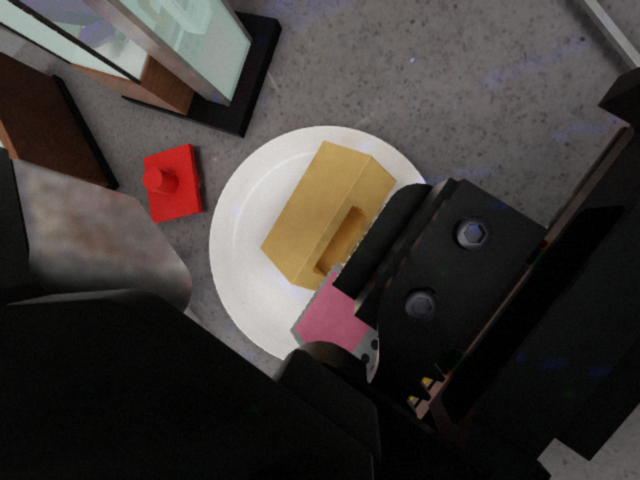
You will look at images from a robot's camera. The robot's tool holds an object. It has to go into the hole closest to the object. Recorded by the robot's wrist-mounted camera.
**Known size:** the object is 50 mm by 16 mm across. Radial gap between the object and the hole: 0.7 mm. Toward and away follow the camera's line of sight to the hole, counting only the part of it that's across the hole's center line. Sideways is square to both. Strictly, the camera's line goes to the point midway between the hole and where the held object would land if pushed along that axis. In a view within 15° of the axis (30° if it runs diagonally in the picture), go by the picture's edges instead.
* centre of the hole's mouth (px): (340, 242)
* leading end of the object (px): (319, 298)
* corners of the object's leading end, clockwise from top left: (334, 259), (351, 267), (306, 333), (287, 330)
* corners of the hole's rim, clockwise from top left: (353, 203), (368, 214), (328, 277), (311, 271)
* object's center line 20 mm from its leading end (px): (339, 320)
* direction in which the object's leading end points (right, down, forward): [-0.53, -0.45, 0.72]
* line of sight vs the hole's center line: 47°
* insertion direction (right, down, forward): [-0.54, -0.43, 0.72]
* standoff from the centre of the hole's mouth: 22 mm
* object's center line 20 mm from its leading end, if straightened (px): (339, 319)
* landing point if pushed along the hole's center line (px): (301, 278)
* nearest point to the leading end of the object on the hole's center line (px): (361, 258)

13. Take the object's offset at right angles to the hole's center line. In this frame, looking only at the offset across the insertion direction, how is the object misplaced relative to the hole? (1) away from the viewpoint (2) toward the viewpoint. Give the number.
2

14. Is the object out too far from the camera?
No
